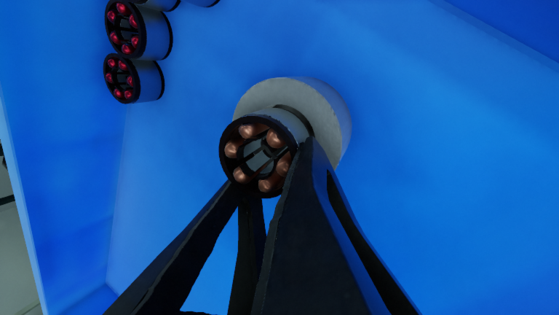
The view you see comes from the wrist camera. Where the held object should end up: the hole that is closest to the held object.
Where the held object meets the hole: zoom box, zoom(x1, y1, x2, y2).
zoom(200, 70, 340, 210)
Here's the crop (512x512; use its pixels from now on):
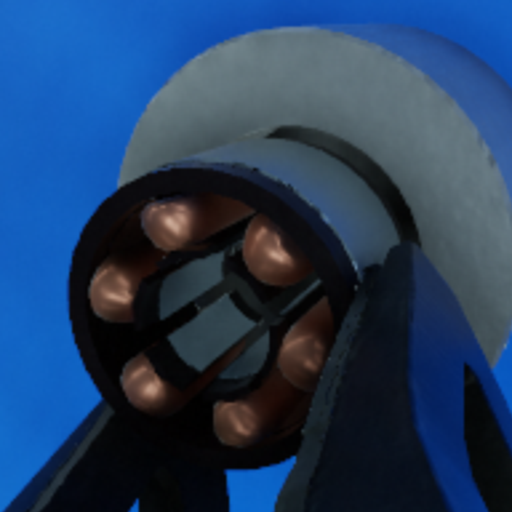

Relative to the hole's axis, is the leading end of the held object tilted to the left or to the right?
left

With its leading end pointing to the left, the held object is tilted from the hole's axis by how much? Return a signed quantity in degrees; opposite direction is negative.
4.2

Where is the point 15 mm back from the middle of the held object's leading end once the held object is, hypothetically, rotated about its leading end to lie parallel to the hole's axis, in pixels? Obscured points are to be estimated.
(229, 303)

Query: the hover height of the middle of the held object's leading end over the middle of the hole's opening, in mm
3.2 mm

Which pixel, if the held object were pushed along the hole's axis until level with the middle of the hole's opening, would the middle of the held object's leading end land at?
(292, 262)

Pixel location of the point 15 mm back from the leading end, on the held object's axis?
(237, 302)

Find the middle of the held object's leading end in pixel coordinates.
(282, 269)

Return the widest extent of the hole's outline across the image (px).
266 px

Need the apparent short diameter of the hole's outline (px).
231 px

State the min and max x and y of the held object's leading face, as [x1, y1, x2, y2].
[168, 138, 409, 387]

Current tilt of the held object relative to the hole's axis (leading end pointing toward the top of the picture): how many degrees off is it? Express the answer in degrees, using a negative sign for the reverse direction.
-1.0

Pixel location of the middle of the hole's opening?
(294, 261)
